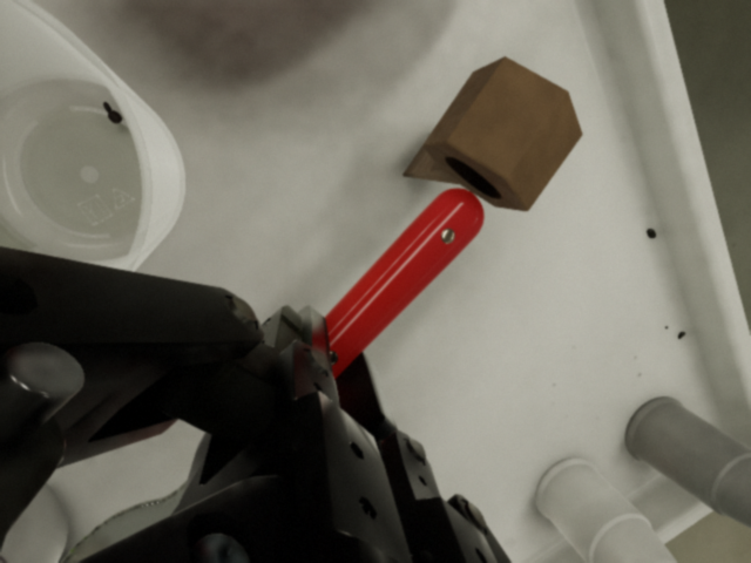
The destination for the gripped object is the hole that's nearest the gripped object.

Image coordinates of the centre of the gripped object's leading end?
[474, 197]
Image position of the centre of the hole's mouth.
[473, 178]
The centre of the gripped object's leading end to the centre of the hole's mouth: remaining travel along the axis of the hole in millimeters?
3 mm
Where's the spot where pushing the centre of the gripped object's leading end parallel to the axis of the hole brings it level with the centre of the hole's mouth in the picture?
[481, 188]
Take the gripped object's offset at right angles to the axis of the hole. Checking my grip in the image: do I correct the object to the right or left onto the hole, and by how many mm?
Left, 4 mm
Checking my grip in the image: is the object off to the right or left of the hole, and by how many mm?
Right, 4 mm
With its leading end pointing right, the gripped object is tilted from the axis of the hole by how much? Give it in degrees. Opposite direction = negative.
+9
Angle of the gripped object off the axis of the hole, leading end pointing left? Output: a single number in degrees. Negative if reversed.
-9
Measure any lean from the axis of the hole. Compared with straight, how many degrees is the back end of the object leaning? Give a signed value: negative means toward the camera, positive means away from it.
-11°
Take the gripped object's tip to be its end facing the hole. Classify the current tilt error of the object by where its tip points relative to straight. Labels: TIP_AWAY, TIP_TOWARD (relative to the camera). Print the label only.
TIP_AWAY
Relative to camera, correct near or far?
Near
